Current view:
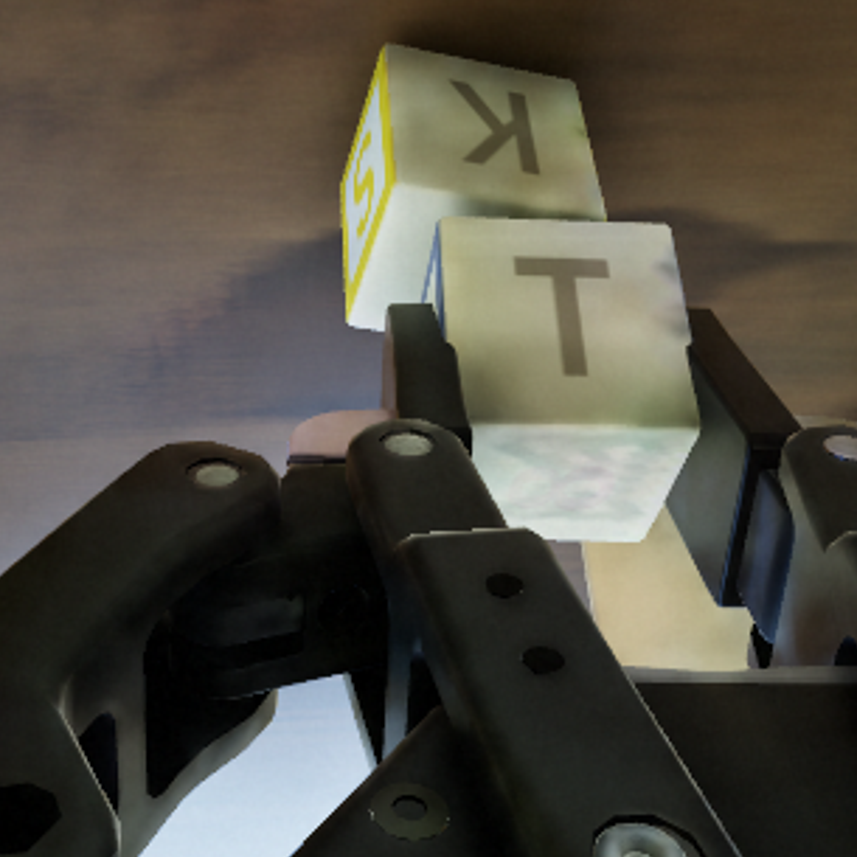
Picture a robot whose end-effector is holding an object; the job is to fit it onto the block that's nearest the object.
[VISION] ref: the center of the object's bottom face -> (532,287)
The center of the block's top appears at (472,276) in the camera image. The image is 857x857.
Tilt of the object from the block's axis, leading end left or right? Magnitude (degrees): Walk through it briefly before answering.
Leading end at (532,287)
30 mm back along its center line: (555,484)
If it were straight, that would be at (559,470)
The difference has a component of 5.2 px left
At about 8.35 px/mm, that's 5.2 / 8.35 = 0.6 mm
Its back end leans asin(0.6 / 30) = 1° that way, so its leading end points right
=> right, 1°

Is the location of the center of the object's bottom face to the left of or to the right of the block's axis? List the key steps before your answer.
Leading end at (532,287), block at (472,276)
Gap along the axis ≈ 1.8 mm
Pushed straight on, it lands at (531,277)
Its miss has a component of 58.6 px right
Scale that way ≈ 7.41 px/mm
Offset = 58.6 / 7.41 = 7.9 mm
=> right

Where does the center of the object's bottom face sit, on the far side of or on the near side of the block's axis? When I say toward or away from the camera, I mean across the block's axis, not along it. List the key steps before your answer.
Leading end at (532,287), block at (472,276)
Gap along the axis ≈ 1.8 mm
Pushed straight on, it lands at (531,277)
Its miss has a component of 8.1 px to the far side
Scale that way ≈ 5.01 px/mm
Offset = 8.1 / 5.01 = 1.6 mm
=> far side

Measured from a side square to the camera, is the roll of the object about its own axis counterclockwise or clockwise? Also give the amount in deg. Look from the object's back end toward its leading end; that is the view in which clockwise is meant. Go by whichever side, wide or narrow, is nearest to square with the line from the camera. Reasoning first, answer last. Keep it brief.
Across its leading end, its midline runs from (422,283) to (641,291)
Square to the camera, that would run from (422,300) to (645,274)
So it's rolled about 15° clockwise
=> clockwise, 15°

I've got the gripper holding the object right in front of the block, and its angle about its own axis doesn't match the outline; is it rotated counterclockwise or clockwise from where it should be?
It's rotated 9° counterclockwise from where it should be.

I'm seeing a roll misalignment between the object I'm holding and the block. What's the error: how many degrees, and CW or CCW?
9° CCW

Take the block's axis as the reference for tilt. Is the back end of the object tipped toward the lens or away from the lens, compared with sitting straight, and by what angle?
Away from the lens, 6°

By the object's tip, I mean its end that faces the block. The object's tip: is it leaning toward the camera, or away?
toward

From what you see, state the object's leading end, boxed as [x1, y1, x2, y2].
[409, 211, 672, 353]

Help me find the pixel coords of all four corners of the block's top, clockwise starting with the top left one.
(394,181), (613,217), (538,359), (343,331)

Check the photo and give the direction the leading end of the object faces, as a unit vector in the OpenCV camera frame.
[-0.01, -0.81, 0.58]

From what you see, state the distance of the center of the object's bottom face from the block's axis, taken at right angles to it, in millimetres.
8.1 mm
